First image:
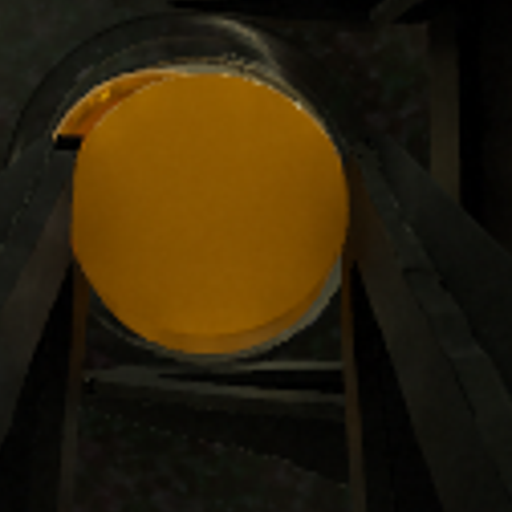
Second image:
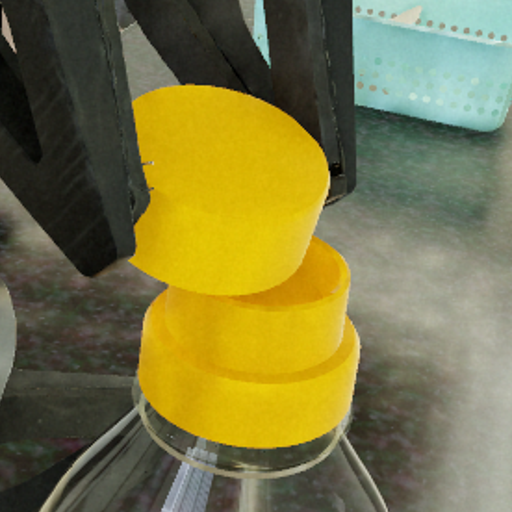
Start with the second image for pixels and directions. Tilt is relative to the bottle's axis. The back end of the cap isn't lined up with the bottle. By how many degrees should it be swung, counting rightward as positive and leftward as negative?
-8°
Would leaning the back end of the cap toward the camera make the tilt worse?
Yes
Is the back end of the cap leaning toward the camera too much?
Yes
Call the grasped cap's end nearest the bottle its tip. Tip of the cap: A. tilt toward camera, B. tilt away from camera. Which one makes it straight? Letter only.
A
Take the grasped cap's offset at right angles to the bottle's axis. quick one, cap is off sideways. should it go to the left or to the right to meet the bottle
to the right
